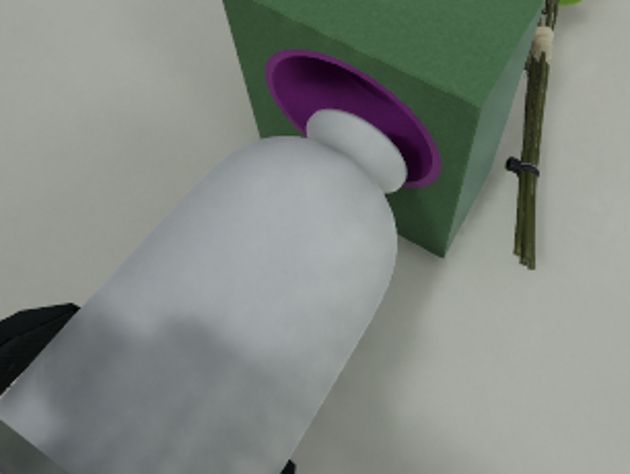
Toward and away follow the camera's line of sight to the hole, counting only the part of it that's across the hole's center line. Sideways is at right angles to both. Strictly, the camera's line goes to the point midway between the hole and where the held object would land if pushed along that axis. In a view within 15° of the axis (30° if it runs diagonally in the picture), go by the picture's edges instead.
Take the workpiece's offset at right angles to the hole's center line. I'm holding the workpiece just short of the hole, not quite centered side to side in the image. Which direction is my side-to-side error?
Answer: Rightward.
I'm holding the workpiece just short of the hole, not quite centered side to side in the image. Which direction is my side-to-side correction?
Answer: Leftward.
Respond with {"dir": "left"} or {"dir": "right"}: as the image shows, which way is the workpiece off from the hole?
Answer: {"dir": "right"}
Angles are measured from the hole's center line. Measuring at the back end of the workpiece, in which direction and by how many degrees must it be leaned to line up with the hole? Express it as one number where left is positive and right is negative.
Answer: -2°
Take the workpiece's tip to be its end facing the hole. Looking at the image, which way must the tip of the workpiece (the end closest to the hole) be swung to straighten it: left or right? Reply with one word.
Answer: left
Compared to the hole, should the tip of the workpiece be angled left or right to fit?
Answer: Left.
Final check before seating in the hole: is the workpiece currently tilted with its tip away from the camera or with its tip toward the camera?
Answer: It is tilted with its tip 5° away from the camera.
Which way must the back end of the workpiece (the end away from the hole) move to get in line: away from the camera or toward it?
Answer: Away from the camera
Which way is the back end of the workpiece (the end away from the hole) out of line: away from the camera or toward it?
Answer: Toward it
